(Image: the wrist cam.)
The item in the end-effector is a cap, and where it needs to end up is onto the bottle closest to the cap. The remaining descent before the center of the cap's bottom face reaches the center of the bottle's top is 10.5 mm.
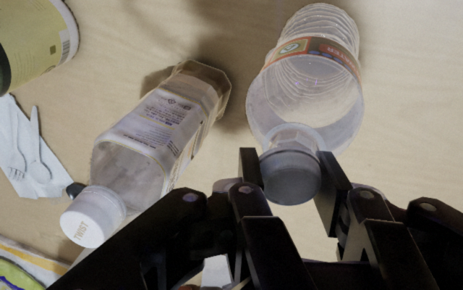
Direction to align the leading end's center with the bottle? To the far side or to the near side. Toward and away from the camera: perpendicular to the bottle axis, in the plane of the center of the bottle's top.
far side
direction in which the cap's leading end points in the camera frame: [0.01, -0.63, 0.78]
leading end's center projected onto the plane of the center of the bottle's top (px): x=289, y=156
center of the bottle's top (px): x=292, y=160

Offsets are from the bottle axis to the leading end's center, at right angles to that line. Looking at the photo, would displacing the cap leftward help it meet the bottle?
No

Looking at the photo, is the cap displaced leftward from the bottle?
Yes

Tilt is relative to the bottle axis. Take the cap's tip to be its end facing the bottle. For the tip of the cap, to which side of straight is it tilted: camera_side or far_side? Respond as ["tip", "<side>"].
["tip", "camera_side"]

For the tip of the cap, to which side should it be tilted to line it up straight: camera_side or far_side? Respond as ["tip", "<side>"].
["tip", "far_side"]

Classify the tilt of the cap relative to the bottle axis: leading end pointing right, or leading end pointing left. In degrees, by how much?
15 degrees left
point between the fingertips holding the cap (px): x=282, y=168
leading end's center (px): x=286, y=168
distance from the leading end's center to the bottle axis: 2 mm
